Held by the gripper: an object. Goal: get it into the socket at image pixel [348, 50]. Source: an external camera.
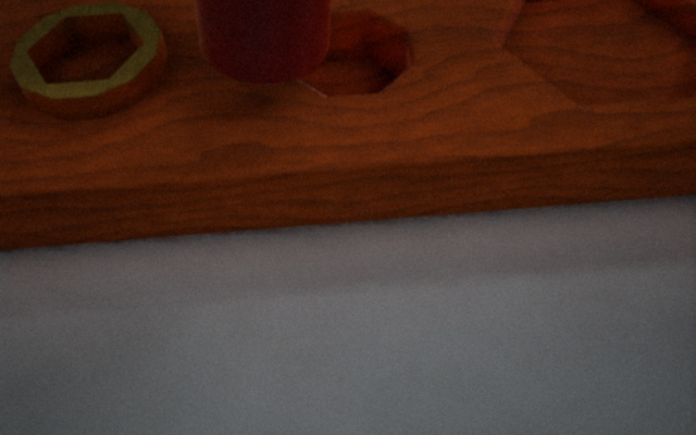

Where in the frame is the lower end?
[265, 45]

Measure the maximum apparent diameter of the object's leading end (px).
128

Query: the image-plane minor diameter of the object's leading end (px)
82

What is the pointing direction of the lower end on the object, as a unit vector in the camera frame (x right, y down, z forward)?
[-0.07, 0.61, 0.79]

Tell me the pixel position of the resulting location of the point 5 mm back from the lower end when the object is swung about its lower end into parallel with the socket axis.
[261, 23]

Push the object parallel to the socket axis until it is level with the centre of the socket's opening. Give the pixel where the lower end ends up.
[273, 94]

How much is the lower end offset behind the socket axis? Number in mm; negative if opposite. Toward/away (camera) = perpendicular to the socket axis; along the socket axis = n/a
-11

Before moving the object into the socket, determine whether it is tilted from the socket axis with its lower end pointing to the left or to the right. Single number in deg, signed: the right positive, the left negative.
-6

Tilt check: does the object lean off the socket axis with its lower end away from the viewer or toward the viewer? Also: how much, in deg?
0°
